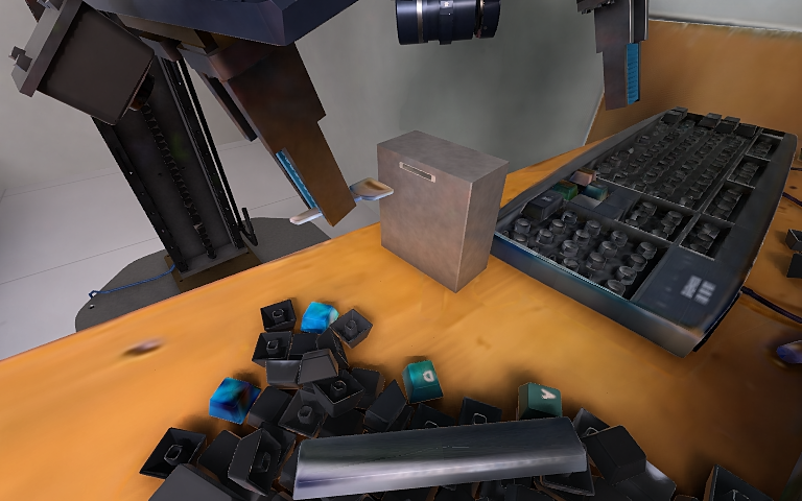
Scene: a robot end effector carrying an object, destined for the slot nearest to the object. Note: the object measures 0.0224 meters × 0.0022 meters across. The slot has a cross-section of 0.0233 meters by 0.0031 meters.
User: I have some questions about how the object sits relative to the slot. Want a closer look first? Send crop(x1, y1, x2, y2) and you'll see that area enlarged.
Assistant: crop(240, 90, 460, 310)
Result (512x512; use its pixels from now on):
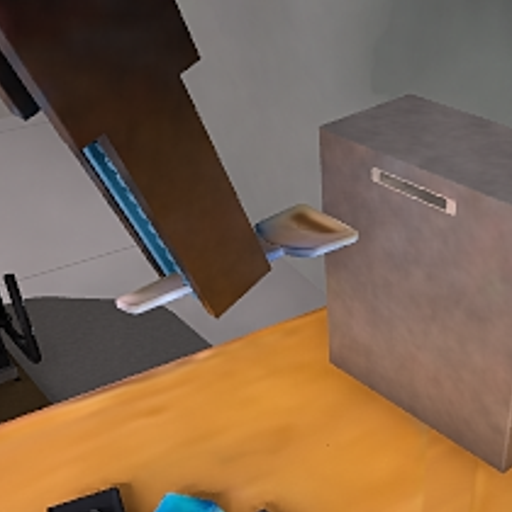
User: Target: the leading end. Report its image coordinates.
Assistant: (331, 219)
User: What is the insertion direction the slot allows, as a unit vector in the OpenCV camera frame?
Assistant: [0.70, -0.45, 0.55]
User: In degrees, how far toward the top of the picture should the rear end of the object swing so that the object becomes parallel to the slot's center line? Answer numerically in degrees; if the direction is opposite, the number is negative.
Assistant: -1
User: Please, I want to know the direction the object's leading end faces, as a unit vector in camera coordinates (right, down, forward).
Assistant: [0.69, -0.42, 0.59]
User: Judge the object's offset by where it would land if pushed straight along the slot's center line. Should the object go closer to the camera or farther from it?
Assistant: Closer
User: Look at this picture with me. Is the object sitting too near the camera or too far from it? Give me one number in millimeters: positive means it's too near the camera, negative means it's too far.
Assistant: -11 mm
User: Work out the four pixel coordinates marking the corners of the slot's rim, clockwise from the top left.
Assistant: (379, 170), (447, 199), (446, 210), (379, 181)
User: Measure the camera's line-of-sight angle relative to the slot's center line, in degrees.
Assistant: 48
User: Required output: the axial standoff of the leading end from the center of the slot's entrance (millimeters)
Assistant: 19
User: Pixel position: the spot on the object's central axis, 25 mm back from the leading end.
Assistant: (253, 251)
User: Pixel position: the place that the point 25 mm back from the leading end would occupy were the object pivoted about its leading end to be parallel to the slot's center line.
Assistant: (252, 254)
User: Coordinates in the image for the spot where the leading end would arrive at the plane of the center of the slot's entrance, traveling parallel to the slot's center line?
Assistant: (383, 195)
